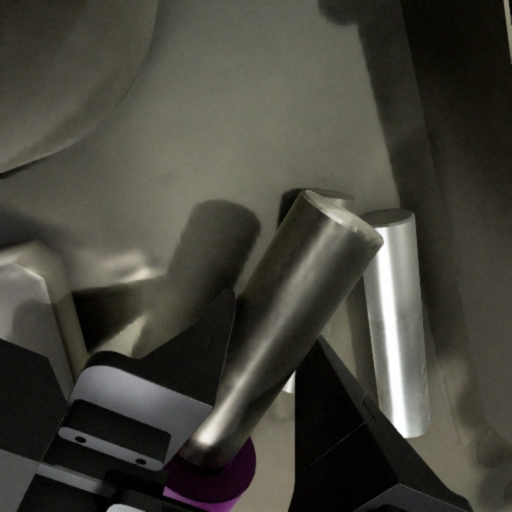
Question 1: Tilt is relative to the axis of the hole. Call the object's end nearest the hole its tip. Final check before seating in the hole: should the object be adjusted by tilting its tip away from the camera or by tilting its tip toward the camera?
It should be adjusted by tilting its tip 3.1° away from the camera.
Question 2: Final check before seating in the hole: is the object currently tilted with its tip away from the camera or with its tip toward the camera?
It is tilted with its tip 3.1° toward the camera.
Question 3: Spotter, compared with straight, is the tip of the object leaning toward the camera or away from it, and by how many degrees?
Toward the camera, 3.1°
